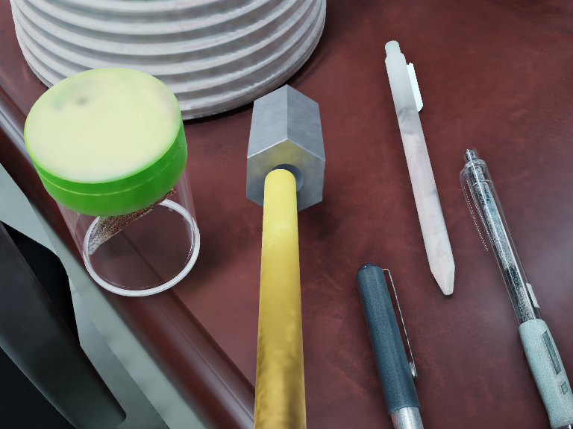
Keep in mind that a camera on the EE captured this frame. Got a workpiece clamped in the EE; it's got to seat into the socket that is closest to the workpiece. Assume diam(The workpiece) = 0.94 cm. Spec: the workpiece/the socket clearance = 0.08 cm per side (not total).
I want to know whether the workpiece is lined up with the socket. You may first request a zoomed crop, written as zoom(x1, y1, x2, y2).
zoom(230, 140, 340, 250)
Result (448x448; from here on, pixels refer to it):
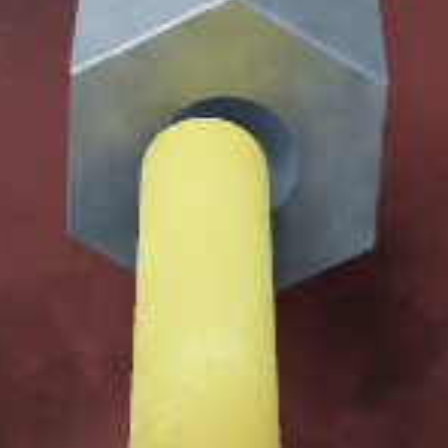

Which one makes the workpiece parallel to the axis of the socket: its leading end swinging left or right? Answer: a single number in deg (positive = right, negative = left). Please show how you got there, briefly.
Leading end at [204, 174]
30 mm back along its center line: [204, 387]
If it were straight, that would be at [201, 377]
The difference has a component of 3.4 px right
At about 15.43 px/mm, that's 3.4 / 15.43 = 0.2 mm
Its tail end leans asin(0.2 / 30) = 0° that way
So: 0

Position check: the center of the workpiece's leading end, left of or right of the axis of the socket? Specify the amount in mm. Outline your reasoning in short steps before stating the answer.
Leading end at [204, 174], socket at [225, 162]
Gap along the axis ≈ 2.0 mm
Pushed straight in, it lands at [205, 163]
Its miss has a component of 20.3 px left
Scale that way ≈ 13.31 px/mm
Offset = 20.3 / 13.31 = 1.5 mm
So: 1.5 mm left

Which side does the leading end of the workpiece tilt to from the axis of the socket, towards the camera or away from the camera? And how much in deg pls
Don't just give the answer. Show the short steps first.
If it were straight, the workpiece would be seen about 26° from end-on
It's seen about 27° from end-on
Its tail end leans 27 - 26 = 1° away from the camera, so its leading end points towards the camera
So: 1° towards

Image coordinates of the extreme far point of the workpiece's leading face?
[204, 230]

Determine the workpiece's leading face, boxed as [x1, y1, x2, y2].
[141, 117, 267, 230]

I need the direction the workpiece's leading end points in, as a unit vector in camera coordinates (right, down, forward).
[-0.01, -0.50, 0.87]

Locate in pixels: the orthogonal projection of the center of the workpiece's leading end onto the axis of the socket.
[225, 174]
